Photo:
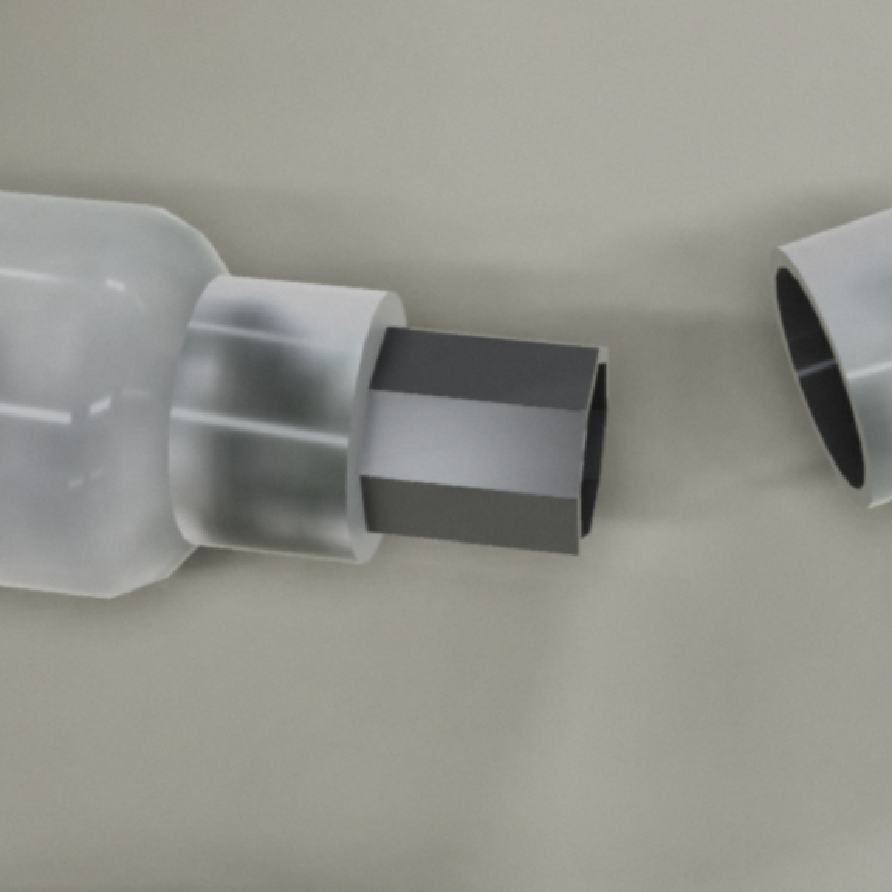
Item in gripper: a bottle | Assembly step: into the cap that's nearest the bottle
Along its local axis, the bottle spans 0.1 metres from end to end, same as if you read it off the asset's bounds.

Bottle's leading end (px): [593, 449]
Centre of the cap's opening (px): [819, 378]
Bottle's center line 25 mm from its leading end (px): [323, 421]
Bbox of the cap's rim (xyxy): [775, 268, 864, 488]
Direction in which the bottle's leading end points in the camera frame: [0.99, 0.10, -0.13]
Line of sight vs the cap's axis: 80°
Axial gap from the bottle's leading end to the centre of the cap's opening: 21.4 mm
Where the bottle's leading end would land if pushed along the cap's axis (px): [815, 372]
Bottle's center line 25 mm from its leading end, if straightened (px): [330, 541]
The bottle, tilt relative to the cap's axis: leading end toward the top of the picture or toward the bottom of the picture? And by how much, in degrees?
25° down
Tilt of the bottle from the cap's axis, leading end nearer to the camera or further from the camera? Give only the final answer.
Nearer
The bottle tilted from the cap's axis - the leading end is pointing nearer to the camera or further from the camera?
Nearer
